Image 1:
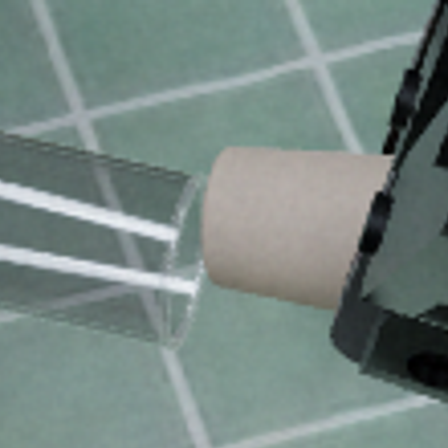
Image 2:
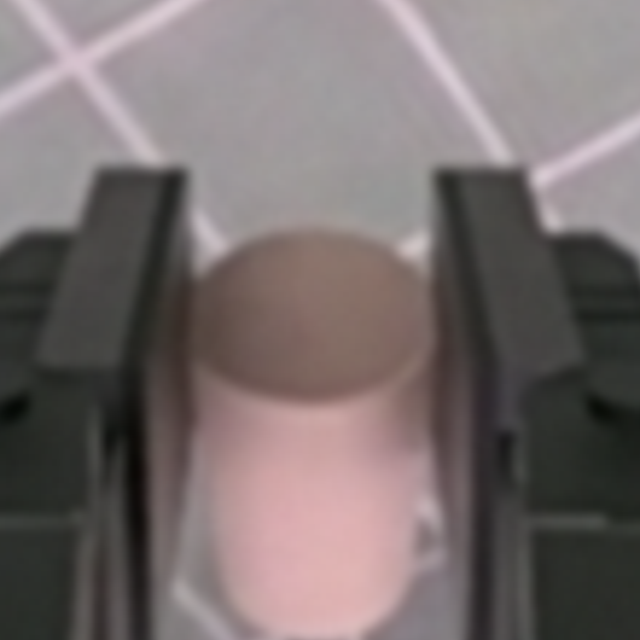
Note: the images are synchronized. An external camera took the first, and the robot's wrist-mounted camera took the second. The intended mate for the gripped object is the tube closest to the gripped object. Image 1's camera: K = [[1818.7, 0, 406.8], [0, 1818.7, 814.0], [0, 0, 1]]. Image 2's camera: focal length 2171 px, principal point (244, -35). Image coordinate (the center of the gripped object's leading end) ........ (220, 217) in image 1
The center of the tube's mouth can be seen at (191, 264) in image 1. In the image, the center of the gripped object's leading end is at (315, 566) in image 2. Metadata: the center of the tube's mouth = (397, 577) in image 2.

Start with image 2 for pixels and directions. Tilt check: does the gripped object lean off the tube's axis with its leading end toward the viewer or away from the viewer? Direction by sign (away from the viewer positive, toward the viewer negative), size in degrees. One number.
+8.2

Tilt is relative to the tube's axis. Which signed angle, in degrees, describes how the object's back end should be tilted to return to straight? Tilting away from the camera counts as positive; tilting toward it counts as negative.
+8.2°

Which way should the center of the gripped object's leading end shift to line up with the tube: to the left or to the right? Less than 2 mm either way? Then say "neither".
right

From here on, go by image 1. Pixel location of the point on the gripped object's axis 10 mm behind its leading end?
(304, 228)

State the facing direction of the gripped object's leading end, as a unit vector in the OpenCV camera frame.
[-0.97, -0.18, 0.15]

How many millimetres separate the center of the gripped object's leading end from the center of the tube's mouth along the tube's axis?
2 mm

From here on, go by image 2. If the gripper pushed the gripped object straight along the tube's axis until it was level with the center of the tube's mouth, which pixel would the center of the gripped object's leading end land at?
(315, 583)

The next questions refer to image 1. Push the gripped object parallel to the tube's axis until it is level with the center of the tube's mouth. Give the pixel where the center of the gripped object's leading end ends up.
(206, 213)

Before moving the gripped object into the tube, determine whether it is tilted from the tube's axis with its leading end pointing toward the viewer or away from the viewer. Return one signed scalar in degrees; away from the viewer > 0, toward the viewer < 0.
+6.7

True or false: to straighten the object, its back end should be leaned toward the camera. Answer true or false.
false
